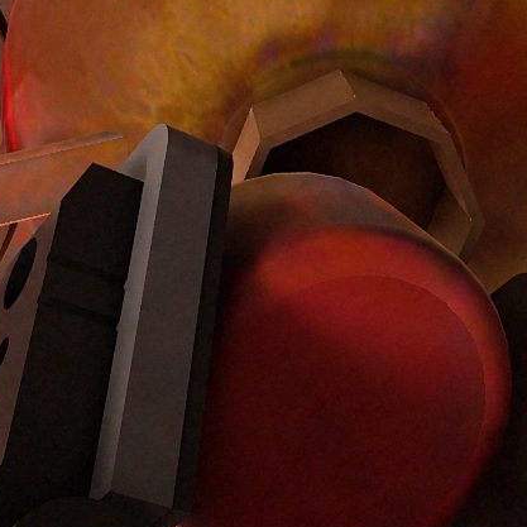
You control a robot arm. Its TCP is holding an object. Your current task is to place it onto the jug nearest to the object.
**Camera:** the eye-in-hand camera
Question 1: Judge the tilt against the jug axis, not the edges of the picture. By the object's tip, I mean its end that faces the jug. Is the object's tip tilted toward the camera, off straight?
Yes.
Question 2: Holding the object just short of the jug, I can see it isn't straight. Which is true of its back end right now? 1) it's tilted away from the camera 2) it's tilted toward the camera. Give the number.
1
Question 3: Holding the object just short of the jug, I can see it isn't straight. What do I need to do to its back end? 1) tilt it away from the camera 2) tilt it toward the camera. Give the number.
2
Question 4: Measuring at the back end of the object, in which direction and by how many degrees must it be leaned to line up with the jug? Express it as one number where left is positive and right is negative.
+12°
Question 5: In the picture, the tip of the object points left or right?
left
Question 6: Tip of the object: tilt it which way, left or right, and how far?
12° to the right
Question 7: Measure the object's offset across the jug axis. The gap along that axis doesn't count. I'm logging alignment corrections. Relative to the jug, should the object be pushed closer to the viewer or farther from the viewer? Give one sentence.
It should be pushed closer to the viewer.
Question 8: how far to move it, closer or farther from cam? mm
closer, 4.1 mm
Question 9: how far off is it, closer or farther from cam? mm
farther, 4.1 mm
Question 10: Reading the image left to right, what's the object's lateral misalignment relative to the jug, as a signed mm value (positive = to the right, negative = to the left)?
-11.4 mm
